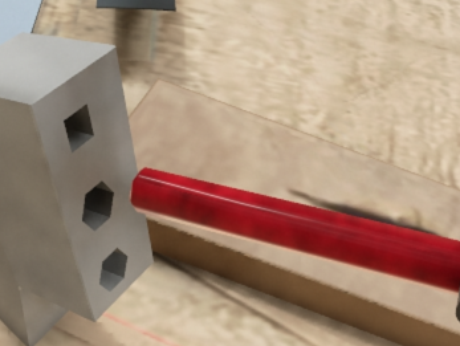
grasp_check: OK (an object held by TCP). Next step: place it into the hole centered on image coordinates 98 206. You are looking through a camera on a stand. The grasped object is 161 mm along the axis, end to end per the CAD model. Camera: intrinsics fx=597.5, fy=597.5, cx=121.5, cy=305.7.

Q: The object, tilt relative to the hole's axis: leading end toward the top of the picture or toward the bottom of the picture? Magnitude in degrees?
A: down, 3°
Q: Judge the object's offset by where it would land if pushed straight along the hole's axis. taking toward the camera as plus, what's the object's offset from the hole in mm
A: +4.4 mm
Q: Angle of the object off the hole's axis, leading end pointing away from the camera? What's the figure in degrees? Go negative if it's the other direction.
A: -14
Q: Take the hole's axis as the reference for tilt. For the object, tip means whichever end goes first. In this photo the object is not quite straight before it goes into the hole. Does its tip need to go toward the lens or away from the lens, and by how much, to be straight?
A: Away from the lens, 14°
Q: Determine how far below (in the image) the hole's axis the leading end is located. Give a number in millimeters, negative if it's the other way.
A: -6.3
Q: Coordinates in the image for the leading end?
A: (136, 188)
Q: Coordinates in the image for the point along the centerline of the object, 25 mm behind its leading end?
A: (248, 216)
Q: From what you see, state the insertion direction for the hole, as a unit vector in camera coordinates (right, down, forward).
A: [-0.78, -0.34, 0.53]
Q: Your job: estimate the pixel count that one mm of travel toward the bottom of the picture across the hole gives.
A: 4.3
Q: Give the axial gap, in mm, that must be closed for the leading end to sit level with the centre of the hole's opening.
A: 12.0 mm
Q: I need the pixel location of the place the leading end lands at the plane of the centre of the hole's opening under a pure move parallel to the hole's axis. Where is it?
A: (95, 176)
